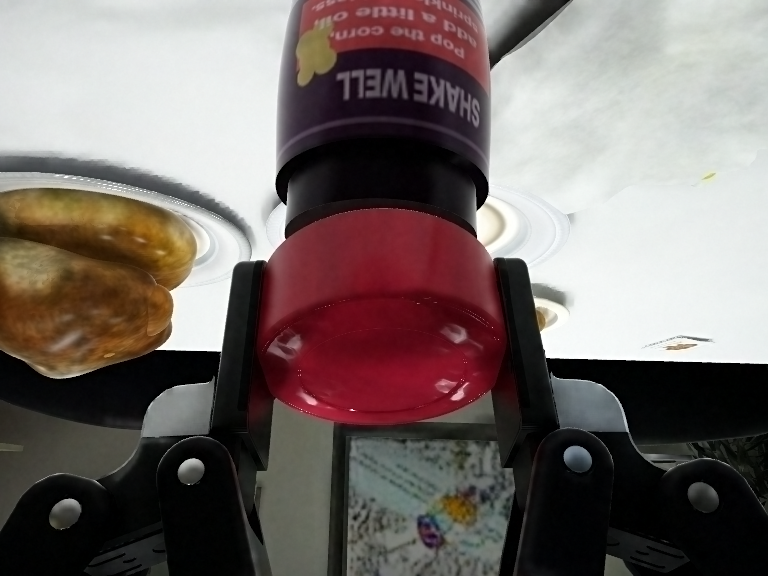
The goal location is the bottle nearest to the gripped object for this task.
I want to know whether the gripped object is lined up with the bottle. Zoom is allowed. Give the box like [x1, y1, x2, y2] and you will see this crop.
[160, 120, 520, 480]
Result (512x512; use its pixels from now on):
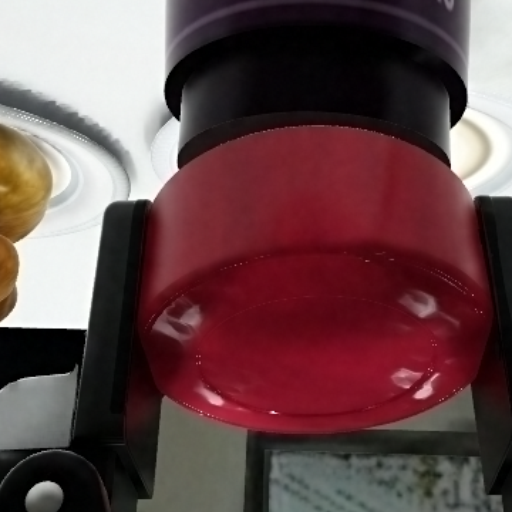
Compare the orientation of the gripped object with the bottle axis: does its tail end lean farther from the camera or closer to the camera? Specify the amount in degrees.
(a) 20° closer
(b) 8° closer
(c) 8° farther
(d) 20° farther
a
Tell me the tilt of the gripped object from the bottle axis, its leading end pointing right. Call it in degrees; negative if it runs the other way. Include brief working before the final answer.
Leading end at x=312, y=240
20 mm back along its center line: x=316, y=356
If it were straight, that would be at x=309, y=372
The difference has a component of 7.2 px right
At about 7.11 px/mm, that's 7.2 / 7.11 = 1.0 mm
Its tail end leans asin(1.0 / 20) = 3° that way, so its leading end points left
Answer: -3
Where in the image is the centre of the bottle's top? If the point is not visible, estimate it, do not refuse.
x=313, y=172
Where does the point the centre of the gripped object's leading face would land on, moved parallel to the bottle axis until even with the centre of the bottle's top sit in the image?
x=314, y=173
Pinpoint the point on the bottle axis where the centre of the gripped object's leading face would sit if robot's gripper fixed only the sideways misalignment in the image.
x=312, y=240
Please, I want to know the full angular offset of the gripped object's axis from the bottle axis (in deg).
20°
